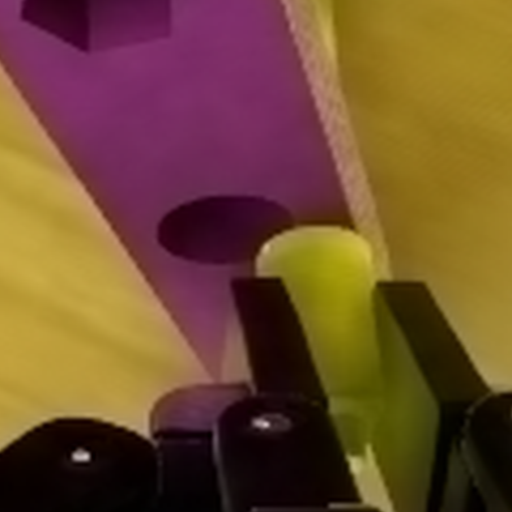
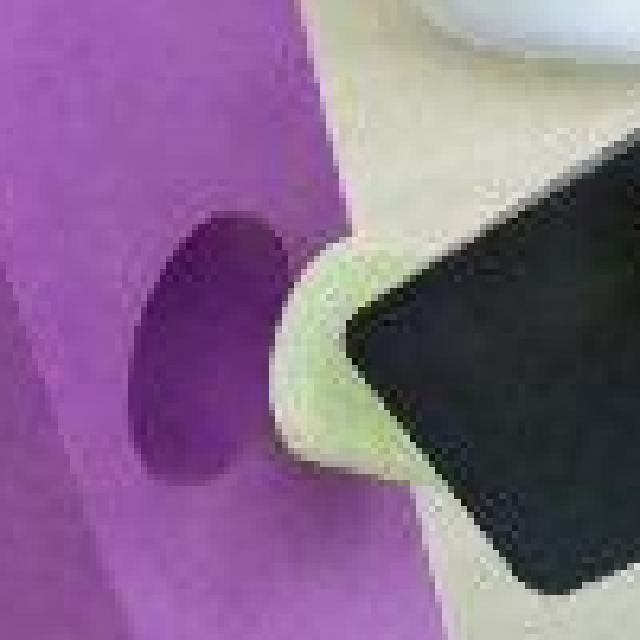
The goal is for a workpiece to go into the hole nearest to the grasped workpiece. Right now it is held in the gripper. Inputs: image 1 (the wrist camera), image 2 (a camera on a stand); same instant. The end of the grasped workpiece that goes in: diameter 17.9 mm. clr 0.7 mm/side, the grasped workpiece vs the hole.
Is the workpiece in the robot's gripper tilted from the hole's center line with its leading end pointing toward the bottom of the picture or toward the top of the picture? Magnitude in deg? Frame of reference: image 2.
down, 2°
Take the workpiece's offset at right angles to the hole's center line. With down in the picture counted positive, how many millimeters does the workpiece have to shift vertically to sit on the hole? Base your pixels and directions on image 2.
2 mm
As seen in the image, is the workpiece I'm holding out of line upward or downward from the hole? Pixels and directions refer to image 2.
upward
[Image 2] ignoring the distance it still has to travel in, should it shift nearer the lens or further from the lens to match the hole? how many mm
nearer the lens, 13 mm
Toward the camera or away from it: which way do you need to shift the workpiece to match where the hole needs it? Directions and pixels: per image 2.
Toward
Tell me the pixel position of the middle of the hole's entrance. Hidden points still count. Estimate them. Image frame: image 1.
(226, 231)
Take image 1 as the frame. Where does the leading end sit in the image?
(313, 255)
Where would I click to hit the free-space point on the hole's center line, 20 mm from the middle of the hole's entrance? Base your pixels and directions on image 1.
(234, 365)
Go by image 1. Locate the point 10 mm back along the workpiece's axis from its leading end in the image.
(319, 318)
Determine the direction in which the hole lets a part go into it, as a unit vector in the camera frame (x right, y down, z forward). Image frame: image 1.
[0.00, -0.90, 0.44]
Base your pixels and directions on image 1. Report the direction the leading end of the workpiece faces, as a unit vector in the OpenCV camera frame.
[0.01, -0.87, 0.49]
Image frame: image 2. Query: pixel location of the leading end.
(335, 351)
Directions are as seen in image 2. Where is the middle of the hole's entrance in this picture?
(213, 351)
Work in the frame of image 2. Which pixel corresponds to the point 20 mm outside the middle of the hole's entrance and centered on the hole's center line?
(514, 411)
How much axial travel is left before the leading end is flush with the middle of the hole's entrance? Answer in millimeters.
1 mm
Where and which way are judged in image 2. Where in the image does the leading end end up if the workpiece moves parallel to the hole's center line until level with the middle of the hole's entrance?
(318, 348)
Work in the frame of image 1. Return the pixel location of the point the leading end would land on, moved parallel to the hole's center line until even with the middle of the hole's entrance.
(312, 248)
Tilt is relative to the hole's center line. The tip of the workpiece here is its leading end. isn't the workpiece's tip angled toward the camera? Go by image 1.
no
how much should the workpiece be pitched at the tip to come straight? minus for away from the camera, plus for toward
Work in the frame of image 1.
+3°
